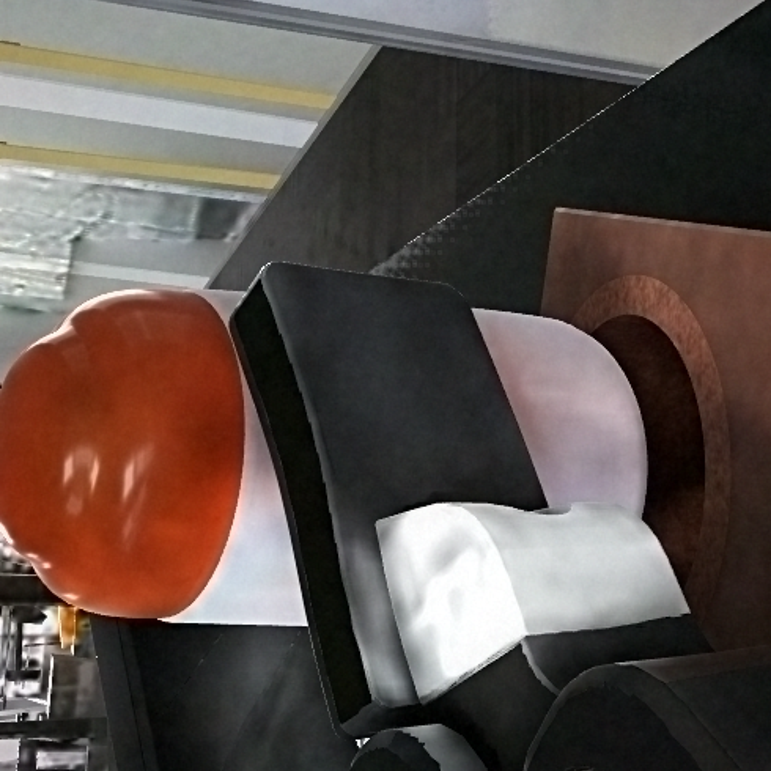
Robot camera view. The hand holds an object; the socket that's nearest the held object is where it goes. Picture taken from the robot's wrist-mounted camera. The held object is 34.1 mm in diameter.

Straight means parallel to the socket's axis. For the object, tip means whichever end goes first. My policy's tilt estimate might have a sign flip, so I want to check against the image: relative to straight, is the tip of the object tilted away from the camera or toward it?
The tip is tilted away from the camera.
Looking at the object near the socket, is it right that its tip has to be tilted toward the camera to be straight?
Yes
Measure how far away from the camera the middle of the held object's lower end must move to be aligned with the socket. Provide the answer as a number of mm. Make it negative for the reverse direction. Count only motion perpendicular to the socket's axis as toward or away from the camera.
0.2
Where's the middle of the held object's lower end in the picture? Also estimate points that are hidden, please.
[552, 470]
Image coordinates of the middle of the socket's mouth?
[616, 476]
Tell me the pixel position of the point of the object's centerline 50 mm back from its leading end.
[129, 450]
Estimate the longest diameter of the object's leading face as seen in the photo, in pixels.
284 px
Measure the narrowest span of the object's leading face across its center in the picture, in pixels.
192 px
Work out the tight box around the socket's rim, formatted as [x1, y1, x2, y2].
[547, 314, 705, 645]
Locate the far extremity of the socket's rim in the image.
[546, 473]
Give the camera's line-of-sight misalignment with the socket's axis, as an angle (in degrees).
62°
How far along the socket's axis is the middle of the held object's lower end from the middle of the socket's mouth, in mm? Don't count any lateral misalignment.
8.3 mm
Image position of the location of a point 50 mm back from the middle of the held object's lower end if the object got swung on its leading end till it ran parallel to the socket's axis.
[88, 451]
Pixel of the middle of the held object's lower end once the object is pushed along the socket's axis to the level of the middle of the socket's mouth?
[617, 473]
